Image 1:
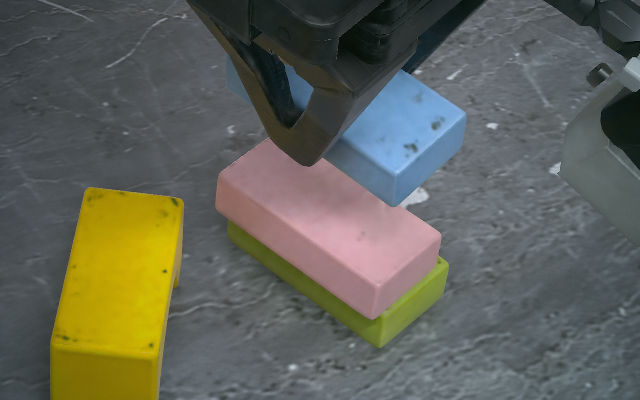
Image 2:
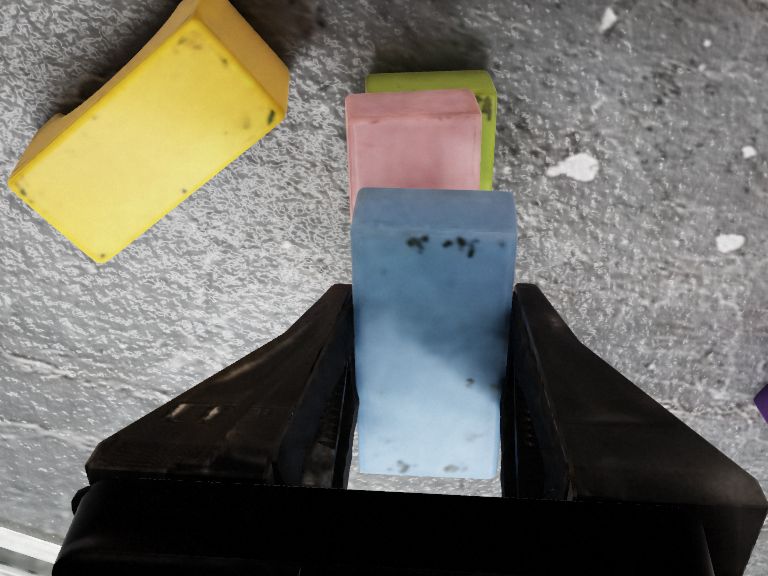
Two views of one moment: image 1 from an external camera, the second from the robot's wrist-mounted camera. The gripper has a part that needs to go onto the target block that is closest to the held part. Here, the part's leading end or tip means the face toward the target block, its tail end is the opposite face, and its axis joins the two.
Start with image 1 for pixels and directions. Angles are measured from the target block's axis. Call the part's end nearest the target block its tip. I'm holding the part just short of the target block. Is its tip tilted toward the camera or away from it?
Away from the camera.

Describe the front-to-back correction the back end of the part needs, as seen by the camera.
Leaning away from the camera

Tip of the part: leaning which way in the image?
Right

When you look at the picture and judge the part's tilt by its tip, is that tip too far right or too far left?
The tip is too far right.
